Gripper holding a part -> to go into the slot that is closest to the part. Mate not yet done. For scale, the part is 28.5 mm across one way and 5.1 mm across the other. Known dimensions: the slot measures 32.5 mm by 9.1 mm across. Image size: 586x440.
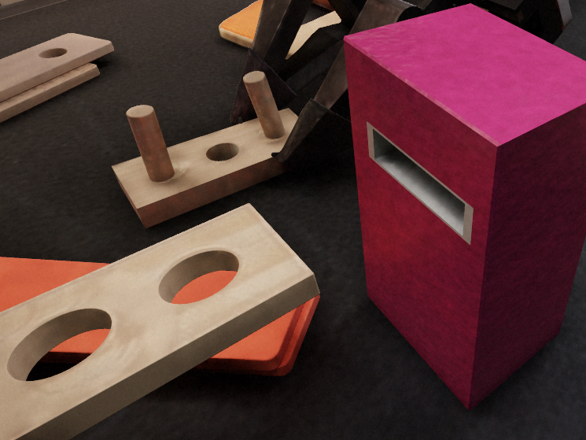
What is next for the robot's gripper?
Swing the part's back end 2° closer to the camera, pivoting on its leading end. Roll it 8° clockwise, as seen from its back end. Shift the part 3.6 mm closer to the camera. Then guide it straight in.
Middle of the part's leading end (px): (283, 244)
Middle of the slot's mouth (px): (415, 179)
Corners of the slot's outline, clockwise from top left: (372, 128), (464, 204), (462, 236), (374, 159)
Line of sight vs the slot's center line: 63°
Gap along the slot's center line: 29.3 mm
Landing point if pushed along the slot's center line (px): (409, 183)
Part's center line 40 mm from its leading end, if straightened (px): (17, 373)
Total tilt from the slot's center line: 2°
